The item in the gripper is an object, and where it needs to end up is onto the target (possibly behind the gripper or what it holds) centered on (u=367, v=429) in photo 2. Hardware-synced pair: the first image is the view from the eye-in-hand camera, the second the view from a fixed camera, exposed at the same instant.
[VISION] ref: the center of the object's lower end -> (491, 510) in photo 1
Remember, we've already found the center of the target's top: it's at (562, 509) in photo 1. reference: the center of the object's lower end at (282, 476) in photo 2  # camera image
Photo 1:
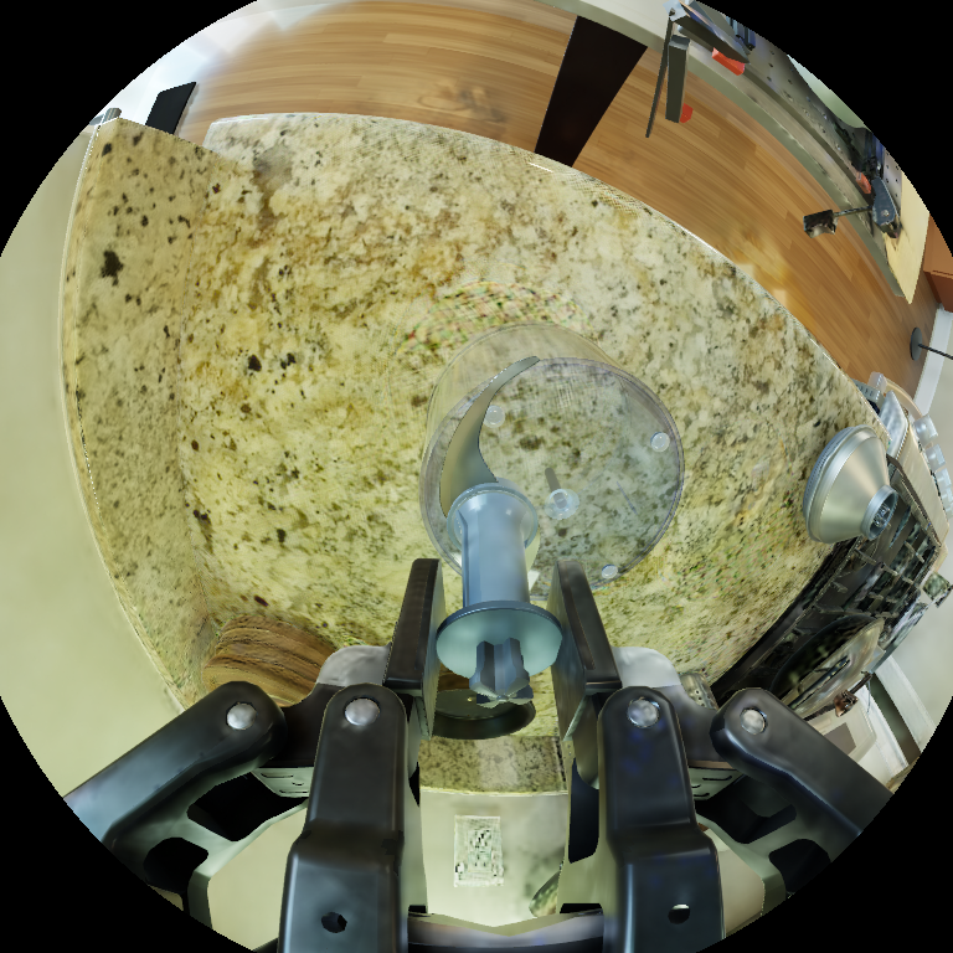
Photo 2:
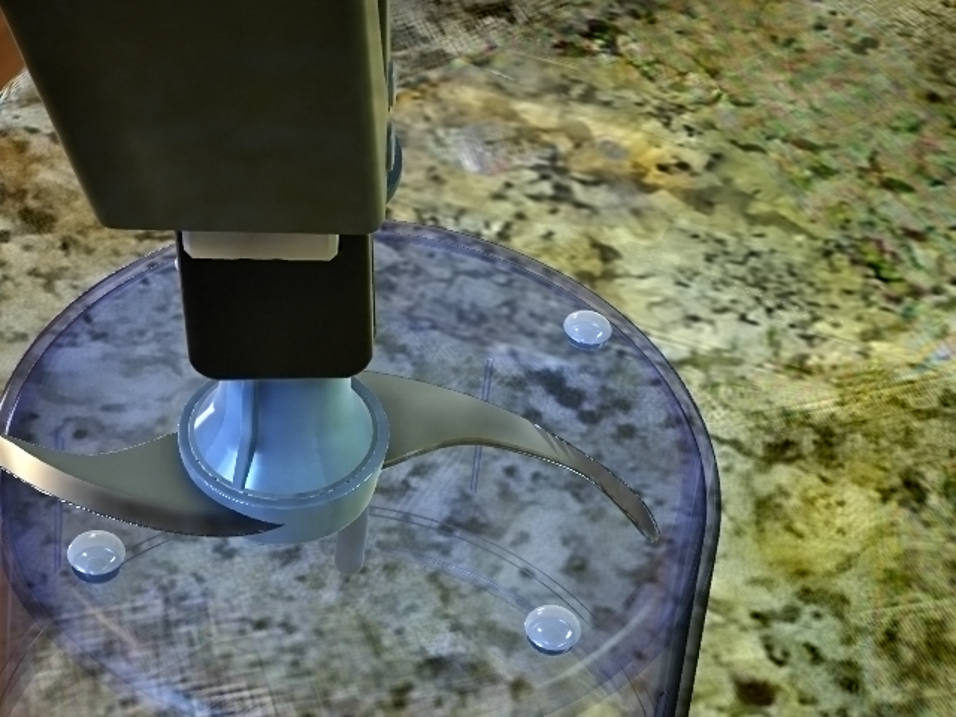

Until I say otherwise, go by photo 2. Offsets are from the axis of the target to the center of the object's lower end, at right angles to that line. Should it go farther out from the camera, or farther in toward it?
Farther out from the camera, 30.5 mm.
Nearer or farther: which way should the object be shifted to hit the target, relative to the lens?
Farther
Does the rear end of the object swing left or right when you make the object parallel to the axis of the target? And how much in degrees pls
right, 2°
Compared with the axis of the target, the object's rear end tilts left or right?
left
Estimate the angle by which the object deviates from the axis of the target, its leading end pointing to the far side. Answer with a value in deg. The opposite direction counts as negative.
+1
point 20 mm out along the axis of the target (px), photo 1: (574, 539)
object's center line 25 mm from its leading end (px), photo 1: (494, 557)
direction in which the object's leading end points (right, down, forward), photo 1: [0.01, -0.44, 0.90]
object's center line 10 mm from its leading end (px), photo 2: (284, 426)
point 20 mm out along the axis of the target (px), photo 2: (376, 334)
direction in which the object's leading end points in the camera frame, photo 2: [-0.08, 0.72, 0.68]
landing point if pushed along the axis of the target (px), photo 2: (277, 568)
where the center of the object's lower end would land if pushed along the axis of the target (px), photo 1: (489, 483)
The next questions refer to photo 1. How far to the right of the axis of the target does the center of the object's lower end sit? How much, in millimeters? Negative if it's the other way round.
-25.4
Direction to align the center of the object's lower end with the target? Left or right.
right
